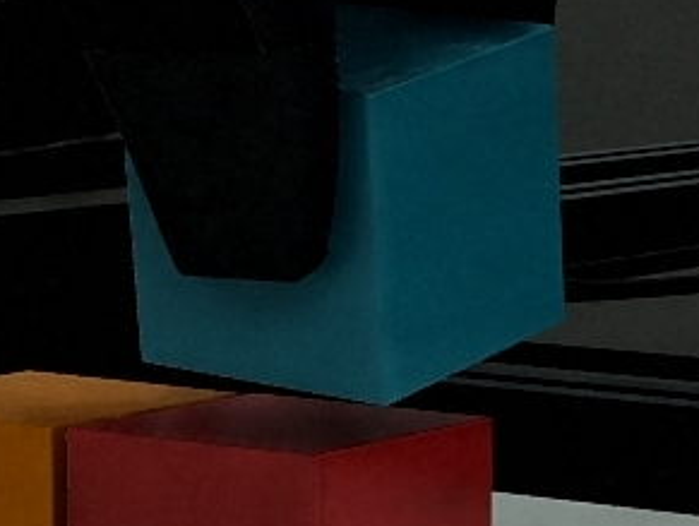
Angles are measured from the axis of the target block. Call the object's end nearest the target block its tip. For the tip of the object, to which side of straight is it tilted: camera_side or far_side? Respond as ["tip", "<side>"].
["tip", "far_side"]
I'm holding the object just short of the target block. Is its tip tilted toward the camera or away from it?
Away from the camera.
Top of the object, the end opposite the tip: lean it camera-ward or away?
Away
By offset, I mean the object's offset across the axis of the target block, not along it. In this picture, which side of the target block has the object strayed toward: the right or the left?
It has strayed toward the right.
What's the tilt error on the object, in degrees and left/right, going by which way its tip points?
3.2° right
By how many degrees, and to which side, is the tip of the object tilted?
3.2° to the right
